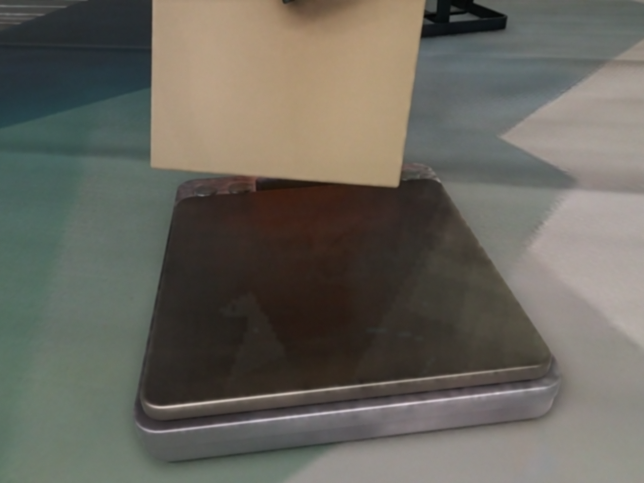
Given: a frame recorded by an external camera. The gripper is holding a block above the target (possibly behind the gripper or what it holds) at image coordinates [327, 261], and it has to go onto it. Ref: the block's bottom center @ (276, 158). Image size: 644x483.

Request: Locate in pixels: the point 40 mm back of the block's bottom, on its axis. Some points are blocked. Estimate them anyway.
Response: (287, 10)

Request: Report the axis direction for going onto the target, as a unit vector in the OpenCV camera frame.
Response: [0.03, 0.83, 0.55]

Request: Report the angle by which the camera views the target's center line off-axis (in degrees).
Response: 54°

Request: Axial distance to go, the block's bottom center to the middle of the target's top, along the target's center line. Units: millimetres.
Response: 30.6 mm

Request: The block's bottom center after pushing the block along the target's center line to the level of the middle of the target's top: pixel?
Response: (282, 245)

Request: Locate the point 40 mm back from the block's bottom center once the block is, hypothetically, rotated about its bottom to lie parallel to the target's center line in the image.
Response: (264, 12)

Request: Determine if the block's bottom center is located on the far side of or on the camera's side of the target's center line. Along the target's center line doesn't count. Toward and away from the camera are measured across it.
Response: far side

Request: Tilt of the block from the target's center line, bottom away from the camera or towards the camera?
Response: towards

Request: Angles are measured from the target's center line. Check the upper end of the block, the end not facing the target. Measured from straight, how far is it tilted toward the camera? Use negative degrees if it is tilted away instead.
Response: -16°

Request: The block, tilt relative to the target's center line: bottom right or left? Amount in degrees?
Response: left, 8°

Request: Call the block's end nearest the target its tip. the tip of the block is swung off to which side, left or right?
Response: left

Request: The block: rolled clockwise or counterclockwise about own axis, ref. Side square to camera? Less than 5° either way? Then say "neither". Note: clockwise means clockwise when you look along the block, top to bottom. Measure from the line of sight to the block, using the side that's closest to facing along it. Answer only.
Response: neither

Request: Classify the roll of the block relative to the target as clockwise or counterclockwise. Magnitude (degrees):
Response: clockwise, 2°

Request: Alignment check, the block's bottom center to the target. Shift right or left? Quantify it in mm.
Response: right, 13.7 mm

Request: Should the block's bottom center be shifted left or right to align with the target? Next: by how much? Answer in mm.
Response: right, 13.7 mm

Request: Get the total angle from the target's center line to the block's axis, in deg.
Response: 17°
